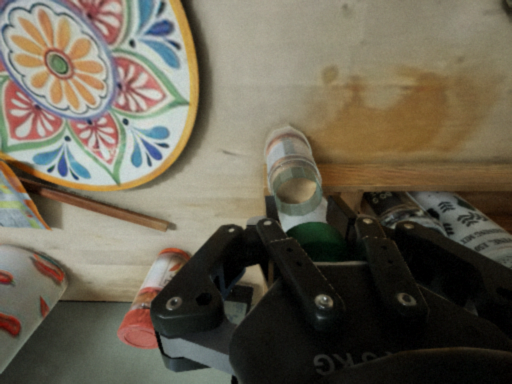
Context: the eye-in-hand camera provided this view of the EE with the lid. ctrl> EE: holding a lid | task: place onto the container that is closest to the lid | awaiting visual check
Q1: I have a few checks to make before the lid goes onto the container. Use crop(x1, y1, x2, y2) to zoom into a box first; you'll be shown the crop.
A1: crop(230, 130, 380, 280)
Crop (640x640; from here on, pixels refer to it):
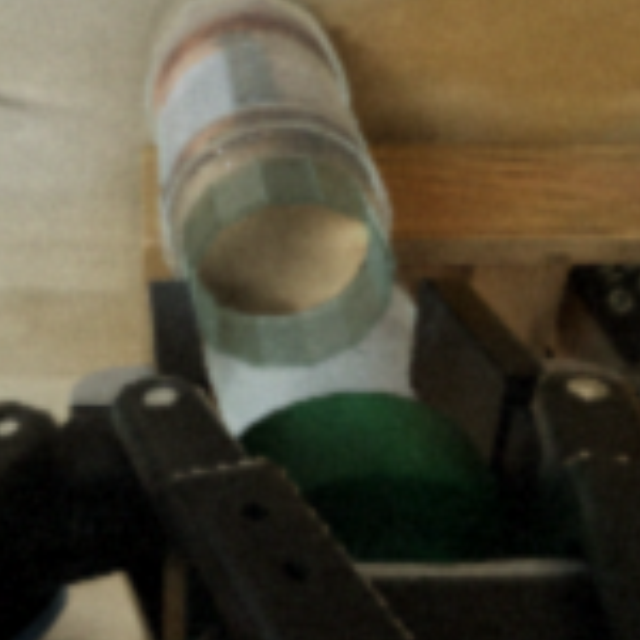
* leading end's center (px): (342, 496)
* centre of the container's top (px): (289, 287)
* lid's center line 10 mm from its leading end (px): (356, 551)
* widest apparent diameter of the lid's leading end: 284 px
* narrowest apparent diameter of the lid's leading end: 195 px
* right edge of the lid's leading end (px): (484, 467)
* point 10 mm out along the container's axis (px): (298, 323)
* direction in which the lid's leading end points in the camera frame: [0.01, -0.55, 0.84]
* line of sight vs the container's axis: 34.9 degrees
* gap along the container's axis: 33.5 mm
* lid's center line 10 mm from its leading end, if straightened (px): (355, 551)
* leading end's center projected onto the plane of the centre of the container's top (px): (306, 352)
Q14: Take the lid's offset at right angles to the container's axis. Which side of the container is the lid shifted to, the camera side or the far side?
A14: The far side, 14.0 mm.
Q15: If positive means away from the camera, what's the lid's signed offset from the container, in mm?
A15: +14.0 mm
